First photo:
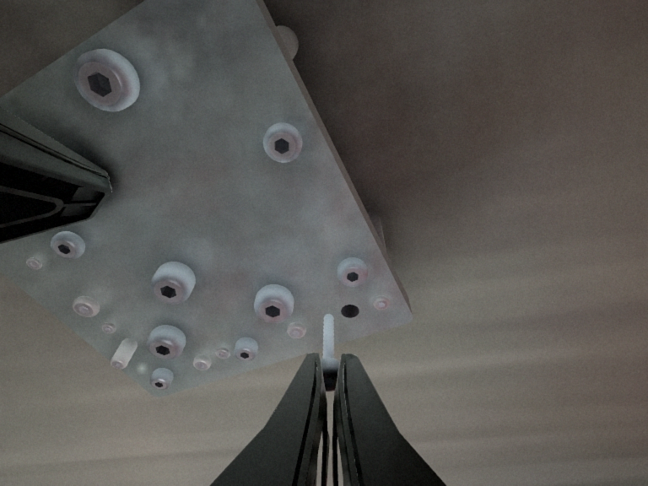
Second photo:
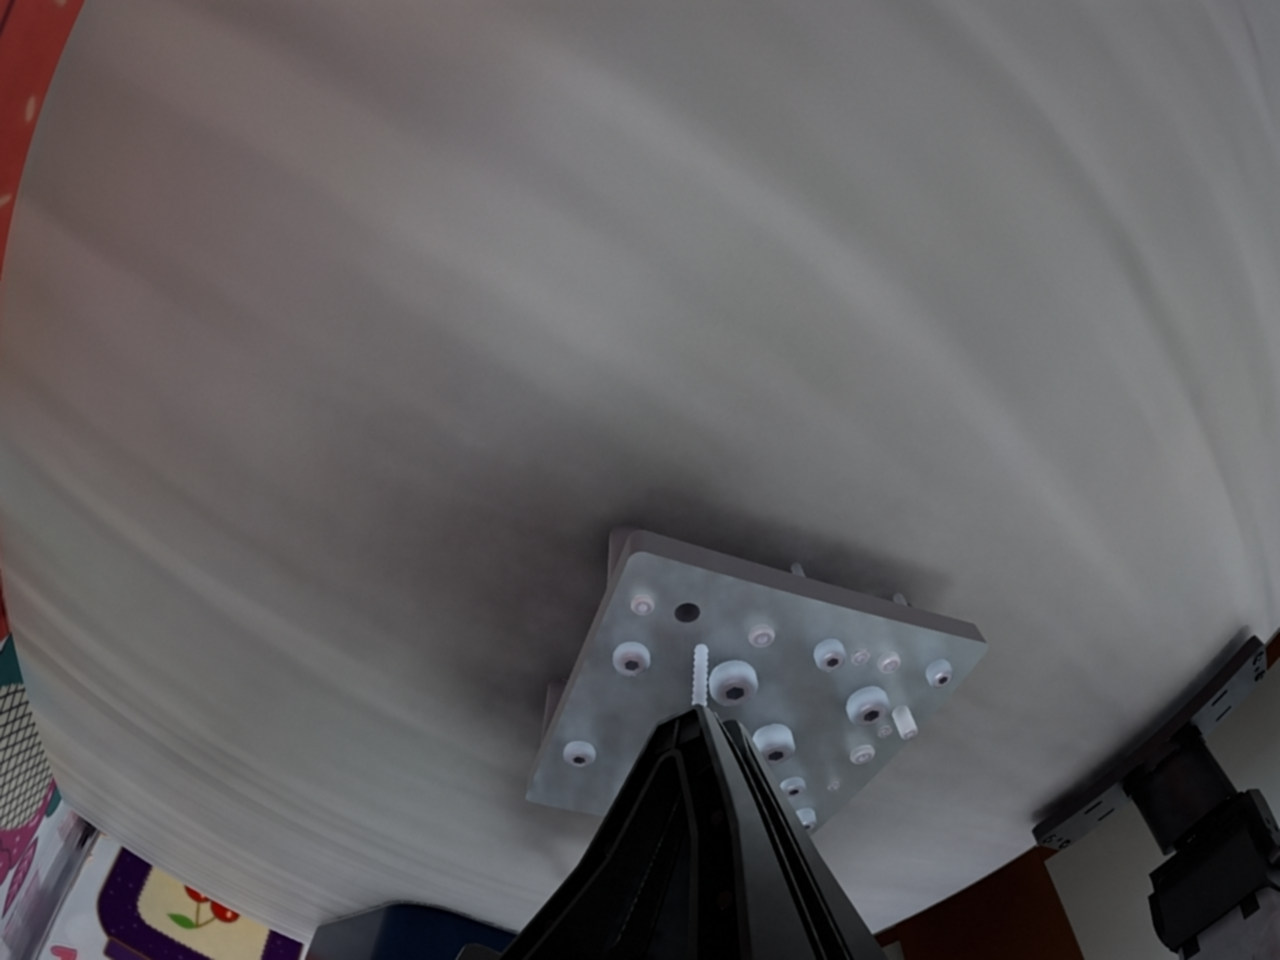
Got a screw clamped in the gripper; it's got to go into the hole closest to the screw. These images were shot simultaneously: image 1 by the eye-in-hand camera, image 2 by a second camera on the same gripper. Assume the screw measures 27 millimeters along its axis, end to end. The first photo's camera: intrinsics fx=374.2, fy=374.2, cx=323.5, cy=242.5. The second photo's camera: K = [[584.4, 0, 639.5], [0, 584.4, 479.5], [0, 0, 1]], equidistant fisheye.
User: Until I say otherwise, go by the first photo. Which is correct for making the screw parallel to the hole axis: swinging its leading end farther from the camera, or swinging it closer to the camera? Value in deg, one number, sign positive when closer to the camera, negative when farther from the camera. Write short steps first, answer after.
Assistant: If it were straight, the screw would be seen about 45° from end-on
It's seen about 37° from end-on
Its rear end leans 45 - 37 = 8° closer to the camera, so its leading end points farther from the camera
=> 8
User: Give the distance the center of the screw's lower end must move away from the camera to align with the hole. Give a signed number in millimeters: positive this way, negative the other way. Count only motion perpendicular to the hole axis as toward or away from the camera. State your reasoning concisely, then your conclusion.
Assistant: The first photo: leading end at x=328, y=317, hole at x=350, y=311
The second photo: leading end at x=701, y=647, hole at x=687, y=612
Let g be the gap along the axis, d the offset away from the first photo's camera, and s the offset to the right in the first photo
s ≈ -7.0 mm
In the first photo it looks 1.6 mm out along the axis: 0.7 g + 0.71 d + 0.03 s = 1.6
In the second photo it looks 8.8 mm out along the axis: 0.66 g - 0.46 d - 0.6 s = 8.8
Solving: g = 5.2 mm, d = -2.6 mm
=> 2.6
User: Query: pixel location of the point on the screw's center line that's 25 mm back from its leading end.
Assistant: x=328, y=375
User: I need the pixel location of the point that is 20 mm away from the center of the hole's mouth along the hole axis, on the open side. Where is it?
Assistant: x=352, y=359
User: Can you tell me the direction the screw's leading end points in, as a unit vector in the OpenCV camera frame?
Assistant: [0.01, -0.43, 0.90]
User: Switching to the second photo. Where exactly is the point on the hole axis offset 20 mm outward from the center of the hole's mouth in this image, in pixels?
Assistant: x=695, y=673
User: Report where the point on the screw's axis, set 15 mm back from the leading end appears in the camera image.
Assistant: x=699, y=698
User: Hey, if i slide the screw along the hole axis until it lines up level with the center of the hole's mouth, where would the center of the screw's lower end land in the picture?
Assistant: x=699, y=633
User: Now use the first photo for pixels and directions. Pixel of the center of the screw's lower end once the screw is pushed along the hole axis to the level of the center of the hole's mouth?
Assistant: x=329, y=305
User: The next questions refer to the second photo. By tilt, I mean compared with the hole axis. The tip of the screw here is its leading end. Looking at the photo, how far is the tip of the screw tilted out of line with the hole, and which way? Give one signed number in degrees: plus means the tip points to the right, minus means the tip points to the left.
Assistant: 7°
